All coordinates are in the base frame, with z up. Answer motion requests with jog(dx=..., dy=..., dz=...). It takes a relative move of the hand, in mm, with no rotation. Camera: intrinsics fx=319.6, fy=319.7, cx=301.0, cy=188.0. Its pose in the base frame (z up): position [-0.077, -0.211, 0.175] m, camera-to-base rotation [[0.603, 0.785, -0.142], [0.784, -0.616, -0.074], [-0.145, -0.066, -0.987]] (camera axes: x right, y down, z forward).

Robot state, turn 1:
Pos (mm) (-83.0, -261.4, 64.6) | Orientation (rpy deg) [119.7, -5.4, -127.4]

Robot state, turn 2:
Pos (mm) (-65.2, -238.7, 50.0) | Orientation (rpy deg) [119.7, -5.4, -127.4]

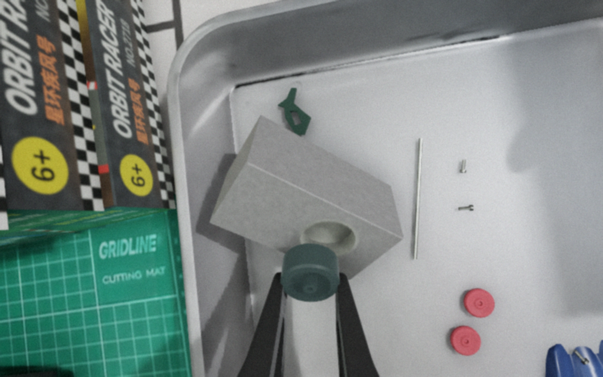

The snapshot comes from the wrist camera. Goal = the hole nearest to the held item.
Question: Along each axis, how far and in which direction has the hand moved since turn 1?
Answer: (17.8, 22.7, -14.6)
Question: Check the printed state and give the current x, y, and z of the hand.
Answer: (-65.2, -238.7, 50.0)
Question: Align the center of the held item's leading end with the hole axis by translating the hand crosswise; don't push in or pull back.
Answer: jog(dx=3.4, dy=5.9, dz=0.4)
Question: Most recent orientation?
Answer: [119.7, -5.4, -127.4]
